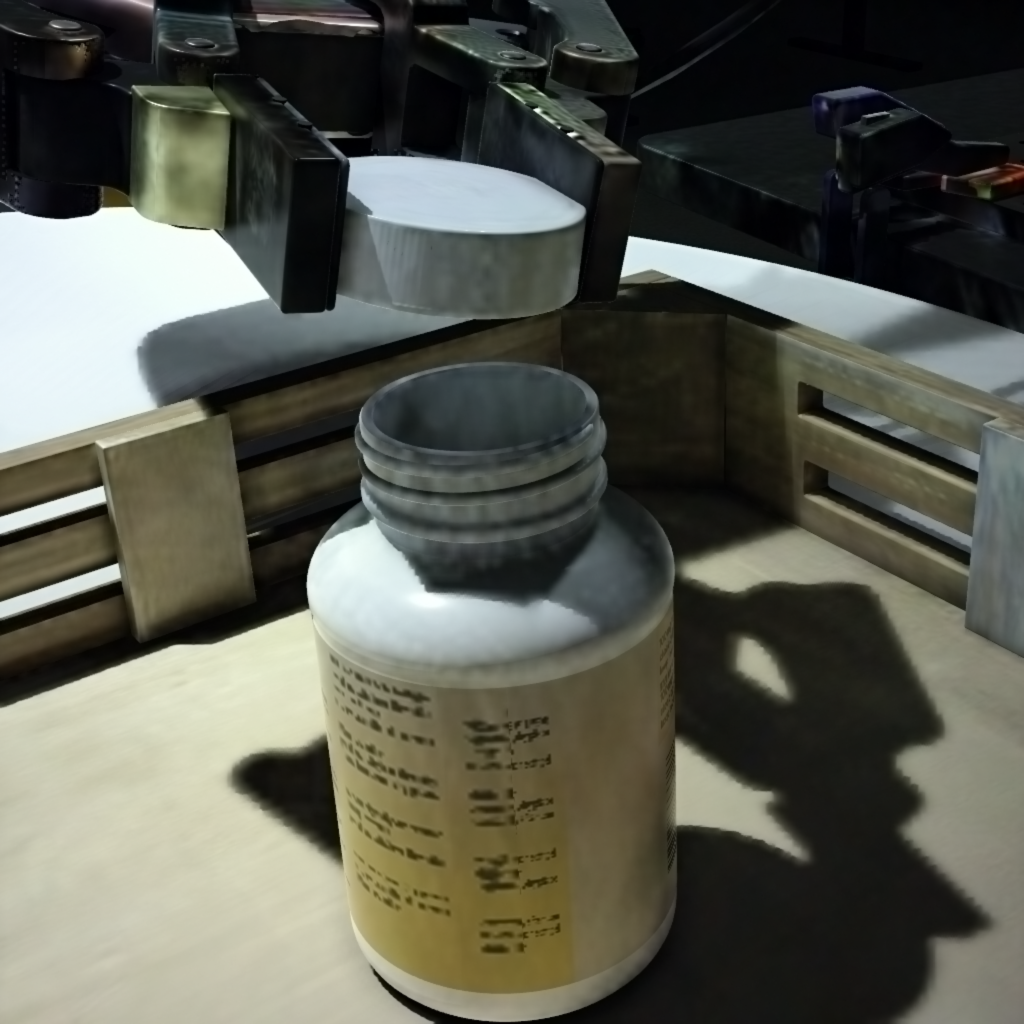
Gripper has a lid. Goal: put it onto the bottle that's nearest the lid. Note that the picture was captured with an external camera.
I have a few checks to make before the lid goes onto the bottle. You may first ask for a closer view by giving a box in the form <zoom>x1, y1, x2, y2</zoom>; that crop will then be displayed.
<zoom>140, 60, 740, 660</zoom>
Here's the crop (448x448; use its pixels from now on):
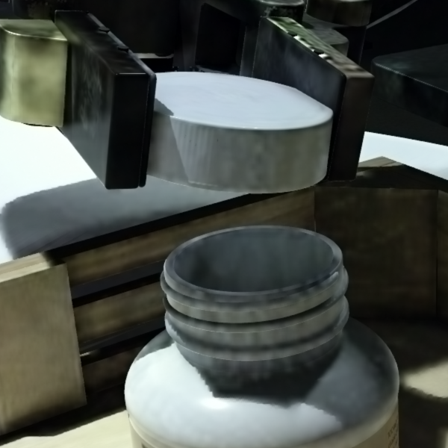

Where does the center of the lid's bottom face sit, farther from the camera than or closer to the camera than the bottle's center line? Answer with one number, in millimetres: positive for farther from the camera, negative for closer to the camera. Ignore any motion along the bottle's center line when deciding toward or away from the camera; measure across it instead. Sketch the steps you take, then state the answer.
Leading end at x=221, y=158, bottle at x=254, y=258
Gap along the axis ≈ 19.7 mm
Pushed straight on, it lands at x=229, y=255
Its miss has a component of 5.3 px farther from the camera
Scale that way ≈ 2.0 px/mm
Offset = 5.3 / 2.0 = 2.6 mm
Answer: 2.6

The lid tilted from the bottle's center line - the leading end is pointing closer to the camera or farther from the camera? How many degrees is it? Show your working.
If it were straight, the lid would be seen about 72° from end-on
It's seen about 73° from end-on
Its upper end leans 73 - 72 = 1° farther from the camera, so its leading end points closer to the camera
Answer: 1° closer

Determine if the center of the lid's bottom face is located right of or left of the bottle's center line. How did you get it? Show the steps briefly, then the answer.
Leading end at x=221, y=158, bottle at x=254, y=258
Gap along the axis ≈ 19.7 mm
Pushed straight on, it lands at x=229, y=255
Its miss has a component of 24.4 px left
Scale that way ≈ 5.12 px/mm
Offset = 24.4 / 5.12 = 4.8 mm
Answer: left
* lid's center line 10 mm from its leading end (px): x=227, y=106
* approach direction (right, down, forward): [0.05, 0.89, 0.45]
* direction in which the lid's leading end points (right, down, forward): [-0.12, 0.90, 0.42]
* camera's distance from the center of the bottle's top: 22.8 cm
